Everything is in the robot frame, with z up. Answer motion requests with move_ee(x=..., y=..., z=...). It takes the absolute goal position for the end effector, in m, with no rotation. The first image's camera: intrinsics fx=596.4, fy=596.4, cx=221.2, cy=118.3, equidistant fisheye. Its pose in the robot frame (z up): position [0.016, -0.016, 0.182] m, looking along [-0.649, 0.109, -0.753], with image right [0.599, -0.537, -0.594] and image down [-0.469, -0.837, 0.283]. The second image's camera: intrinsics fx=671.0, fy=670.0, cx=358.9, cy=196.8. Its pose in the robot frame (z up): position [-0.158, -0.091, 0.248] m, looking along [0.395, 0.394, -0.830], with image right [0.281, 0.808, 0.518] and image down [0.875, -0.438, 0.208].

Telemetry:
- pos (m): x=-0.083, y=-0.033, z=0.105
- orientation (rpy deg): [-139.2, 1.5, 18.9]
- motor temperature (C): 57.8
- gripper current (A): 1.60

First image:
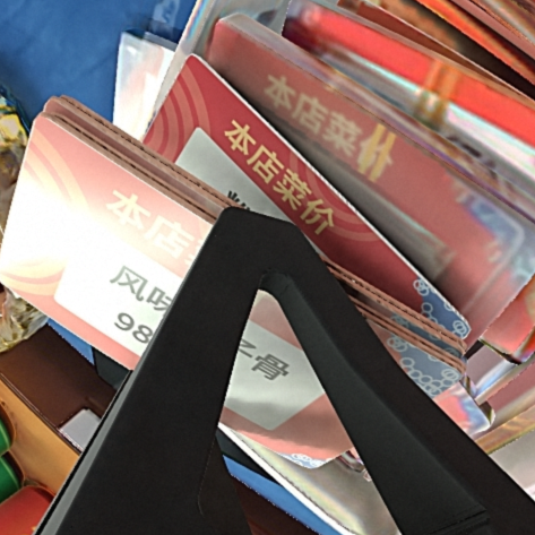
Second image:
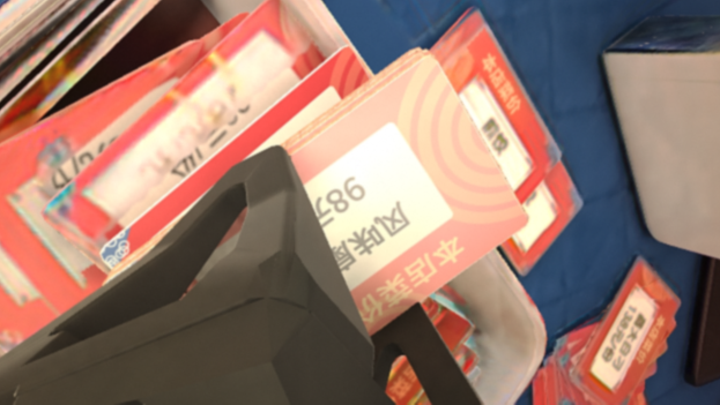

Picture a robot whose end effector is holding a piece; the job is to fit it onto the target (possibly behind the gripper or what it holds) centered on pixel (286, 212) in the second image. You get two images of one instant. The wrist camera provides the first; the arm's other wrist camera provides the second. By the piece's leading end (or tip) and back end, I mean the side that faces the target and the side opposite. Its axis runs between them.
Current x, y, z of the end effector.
x=-0.083, y=-0.033, z=0.105

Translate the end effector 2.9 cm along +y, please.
move_ee(x=-0.083, y=-0.004, z=0.105)

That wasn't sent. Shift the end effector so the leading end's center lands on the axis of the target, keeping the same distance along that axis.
move_ee(x=-0.084, y=-0.033, z=0.105)

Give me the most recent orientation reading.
[-139.2, 1.5, 18.9]
